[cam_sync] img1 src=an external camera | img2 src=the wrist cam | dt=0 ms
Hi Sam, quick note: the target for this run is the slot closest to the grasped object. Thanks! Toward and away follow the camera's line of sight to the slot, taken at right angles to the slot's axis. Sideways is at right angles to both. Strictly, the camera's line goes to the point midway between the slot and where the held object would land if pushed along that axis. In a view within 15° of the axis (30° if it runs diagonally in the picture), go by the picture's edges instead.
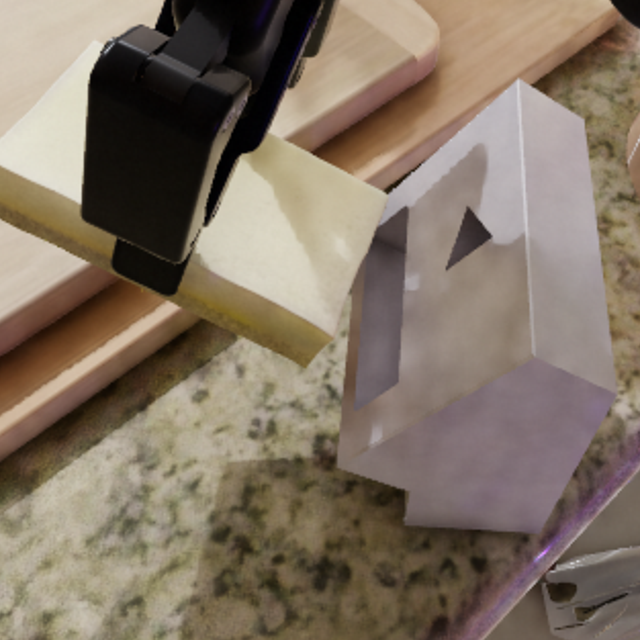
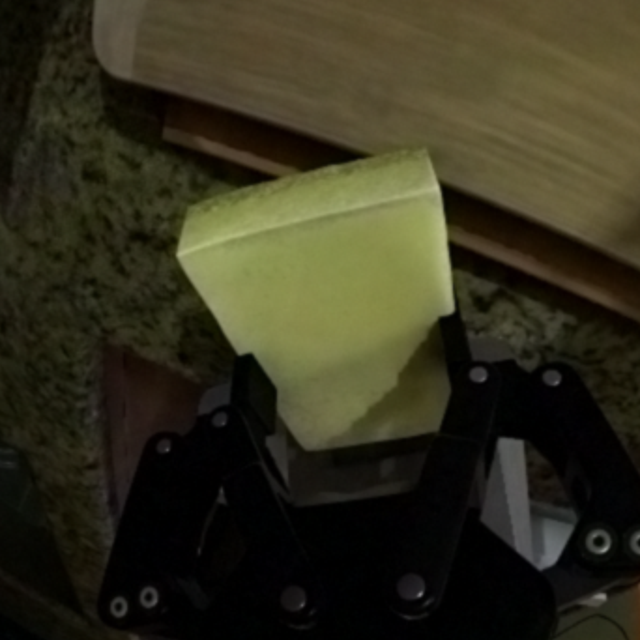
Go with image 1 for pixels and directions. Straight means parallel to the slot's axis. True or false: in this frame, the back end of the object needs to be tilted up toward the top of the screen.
False
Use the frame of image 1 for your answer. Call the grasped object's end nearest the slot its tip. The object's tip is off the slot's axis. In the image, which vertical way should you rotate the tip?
Up
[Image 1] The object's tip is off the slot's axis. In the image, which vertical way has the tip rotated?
Down
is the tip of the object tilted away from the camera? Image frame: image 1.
no
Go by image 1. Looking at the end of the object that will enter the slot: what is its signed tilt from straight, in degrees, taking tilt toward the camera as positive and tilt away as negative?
18°
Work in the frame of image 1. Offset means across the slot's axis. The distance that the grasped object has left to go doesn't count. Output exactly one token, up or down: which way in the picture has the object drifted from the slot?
up
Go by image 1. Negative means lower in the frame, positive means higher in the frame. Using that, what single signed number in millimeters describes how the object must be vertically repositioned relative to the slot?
-3.2 mm
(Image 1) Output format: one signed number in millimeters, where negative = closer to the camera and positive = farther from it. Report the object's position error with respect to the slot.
5.2
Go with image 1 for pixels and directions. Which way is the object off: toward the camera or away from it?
Away from the camera, 5.2 mm.
